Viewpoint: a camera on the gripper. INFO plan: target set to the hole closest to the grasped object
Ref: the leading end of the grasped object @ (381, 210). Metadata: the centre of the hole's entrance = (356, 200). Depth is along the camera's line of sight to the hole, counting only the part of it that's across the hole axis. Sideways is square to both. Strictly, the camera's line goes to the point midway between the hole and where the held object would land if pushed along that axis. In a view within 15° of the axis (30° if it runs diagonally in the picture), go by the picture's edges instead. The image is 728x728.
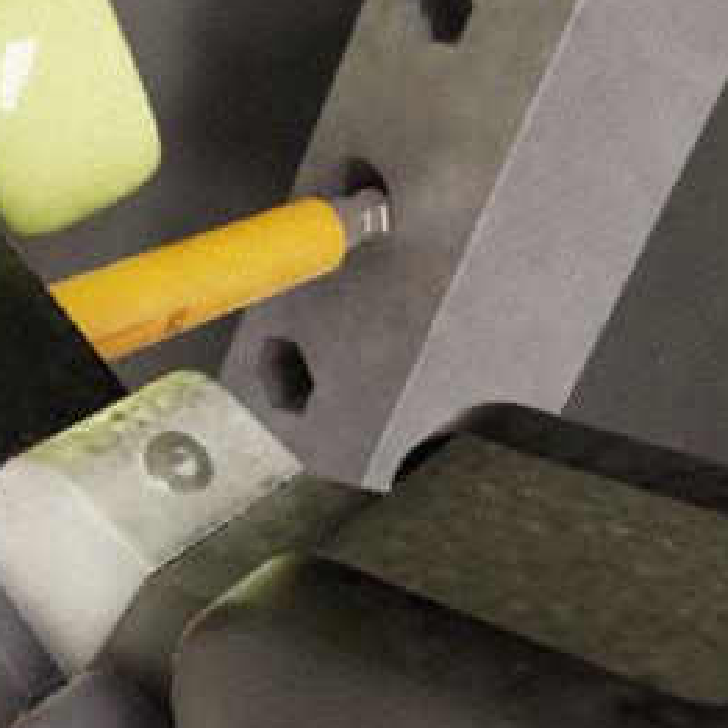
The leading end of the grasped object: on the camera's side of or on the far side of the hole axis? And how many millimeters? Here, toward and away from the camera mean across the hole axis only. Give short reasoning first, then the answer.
Leading end at (381, 210), hole at (356, 200)
Gap along the axis ≈ 0.5 mm
Pushed straight in, it lands at (384, 209)
Its miss has a component of 24.6 px towards the camera
Scale that way ≈ 6.57 px/mm
Offset = 24.6 / 6.57 = 3.7 mm
Answer: Camera's side, 3.7 mm
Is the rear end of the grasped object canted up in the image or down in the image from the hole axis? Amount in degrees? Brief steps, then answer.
Leading end at (381, 210)
30 mm back along its center line: (191, 282)
If it were straight, that would be at (183, 266)
The difference has a component of 16.9 px down in the image
At about 10.78 px/mm, that's 16.9 / 10.78 = 1.6 mm
Its rear end leans asin(1.6 / 30) = 3° that way, so its leading end points up in the image
Answer: Down, 3 deg
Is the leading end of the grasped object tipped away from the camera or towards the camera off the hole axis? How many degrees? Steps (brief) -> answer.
If it were straight, the grasped object would be seen about 42° from end-on
It's seen about 41° from end-on
Its rear end leans 42 - 41 = 1° towards the camera, so its leading end points away from the camera
Answer: Away, 1 deg
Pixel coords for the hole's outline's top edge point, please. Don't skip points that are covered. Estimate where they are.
(343, 156)
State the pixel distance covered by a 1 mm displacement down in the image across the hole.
9.1
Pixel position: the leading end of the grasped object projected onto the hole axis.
(353, 200)
